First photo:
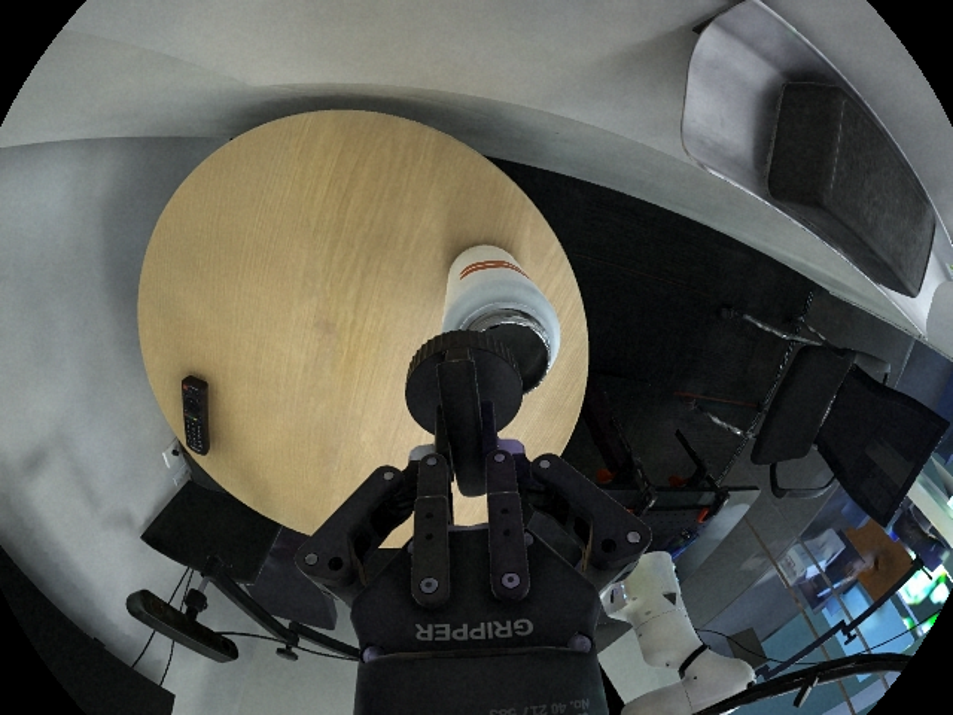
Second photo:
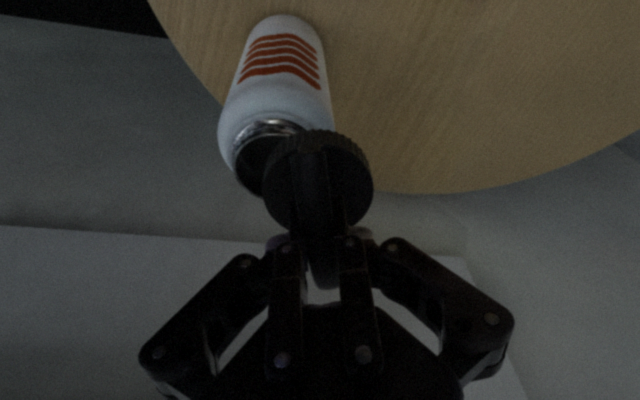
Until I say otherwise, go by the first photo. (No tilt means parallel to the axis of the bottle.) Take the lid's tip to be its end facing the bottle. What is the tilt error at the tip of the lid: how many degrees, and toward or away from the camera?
6° toward the camera
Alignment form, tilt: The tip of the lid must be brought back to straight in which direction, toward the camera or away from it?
The tip must be brought back 6° away from the camera.
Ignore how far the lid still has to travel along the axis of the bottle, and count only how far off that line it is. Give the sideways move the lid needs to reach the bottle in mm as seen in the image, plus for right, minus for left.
+29.2 mm
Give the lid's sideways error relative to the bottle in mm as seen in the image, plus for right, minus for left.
-29.2 mm
